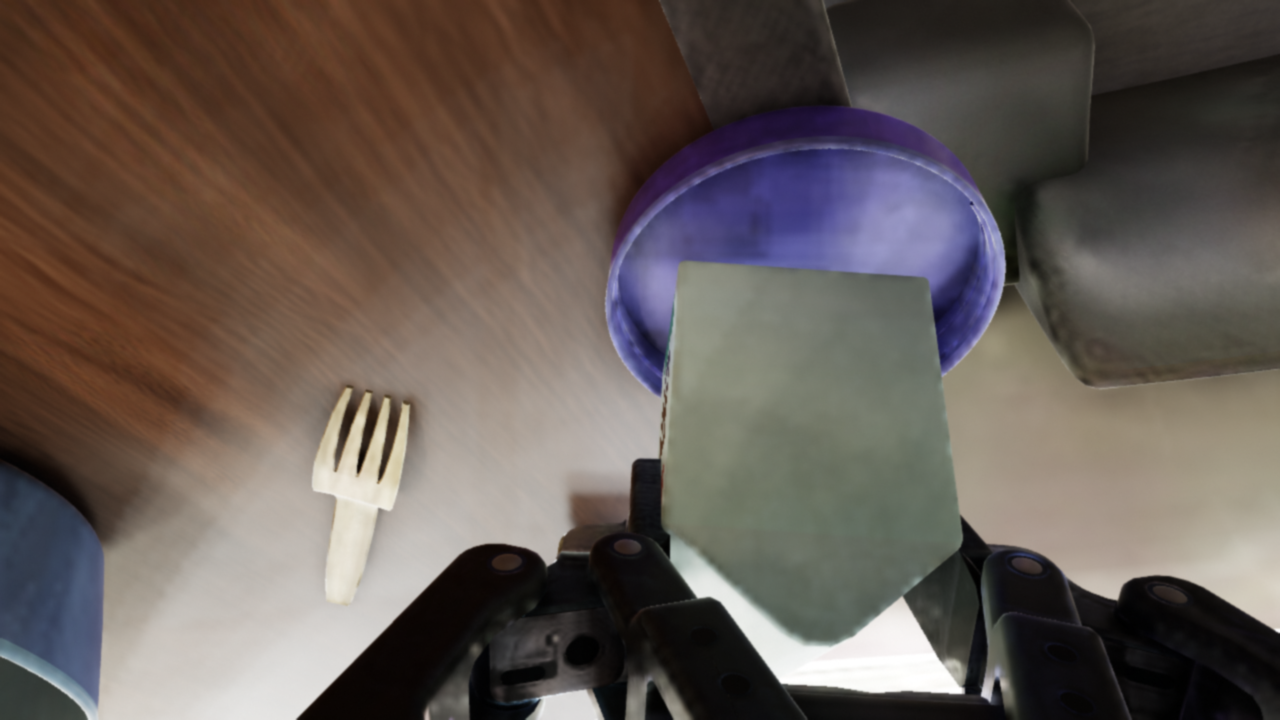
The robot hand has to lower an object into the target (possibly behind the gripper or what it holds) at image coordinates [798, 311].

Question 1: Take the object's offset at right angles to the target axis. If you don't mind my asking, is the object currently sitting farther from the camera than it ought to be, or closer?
closer
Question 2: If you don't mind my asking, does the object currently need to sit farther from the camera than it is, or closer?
farther
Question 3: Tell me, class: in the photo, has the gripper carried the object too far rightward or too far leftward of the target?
It has carried it too far leftward.
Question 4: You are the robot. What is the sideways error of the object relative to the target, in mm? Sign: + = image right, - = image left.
-4.9 mm
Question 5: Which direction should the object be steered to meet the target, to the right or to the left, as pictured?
It should be steered to the right.
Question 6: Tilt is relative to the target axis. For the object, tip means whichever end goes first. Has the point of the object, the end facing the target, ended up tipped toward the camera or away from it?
Toward the camera
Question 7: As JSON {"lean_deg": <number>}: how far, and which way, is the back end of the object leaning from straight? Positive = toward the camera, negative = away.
{"lean_deg": -13.9}
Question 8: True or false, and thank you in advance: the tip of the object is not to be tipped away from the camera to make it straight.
False
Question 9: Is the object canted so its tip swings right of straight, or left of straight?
Right
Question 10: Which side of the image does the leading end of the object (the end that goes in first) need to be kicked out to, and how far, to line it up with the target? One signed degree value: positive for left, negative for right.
4.9°
